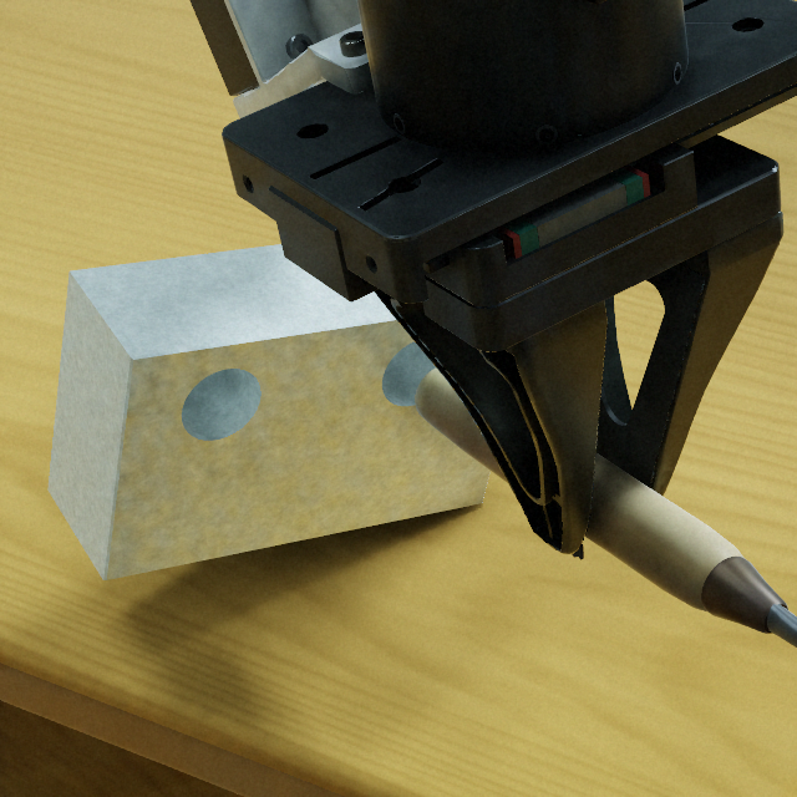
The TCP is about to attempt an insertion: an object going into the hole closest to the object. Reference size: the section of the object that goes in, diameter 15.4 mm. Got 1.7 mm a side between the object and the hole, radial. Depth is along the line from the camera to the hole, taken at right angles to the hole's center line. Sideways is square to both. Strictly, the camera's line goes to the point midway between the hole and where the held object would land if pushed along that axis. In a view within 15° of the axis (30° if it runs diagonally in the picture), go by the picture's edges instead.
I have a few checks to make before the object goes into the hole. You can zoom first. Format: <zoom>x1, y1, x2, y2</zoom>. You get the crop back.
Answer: <zoom>330, 290, 500, 460</zoom>
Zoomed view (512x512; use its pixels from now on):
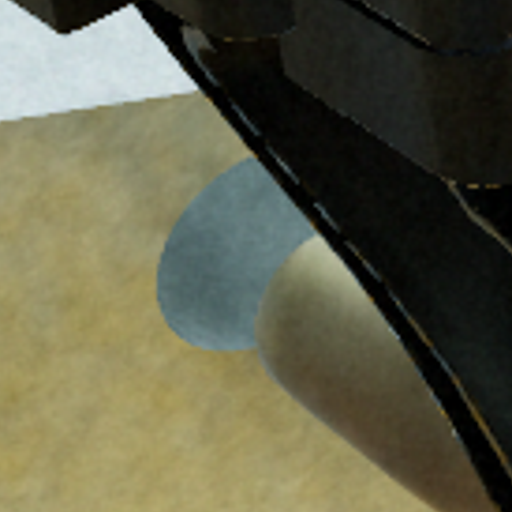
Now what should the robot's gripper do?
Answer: Tilt the object's rear end 10° left and 7° to the far side, pivoting on its leading end. Move the object 3.9 mm to the near side. Then push it straight in.
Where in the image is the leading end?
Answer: [314, 301]
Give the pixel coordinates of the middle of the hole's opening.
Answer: [265, 248]
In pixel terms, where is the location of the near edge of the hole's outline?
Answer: [209, 183]
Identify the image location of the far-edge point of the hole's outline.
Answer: [320, 311]
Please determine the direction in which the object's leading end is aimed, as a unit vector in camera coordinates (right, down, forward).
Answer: [-0.54, -0.38, 0.75]
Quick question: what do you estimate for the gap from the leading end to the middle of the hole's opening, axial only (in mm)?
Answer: 3.9
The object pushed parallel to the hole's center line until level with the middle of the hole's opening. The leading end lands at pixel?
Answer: [290, 273]
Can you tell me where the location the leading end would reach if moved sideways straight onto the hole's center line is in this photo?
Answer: [290, 276]
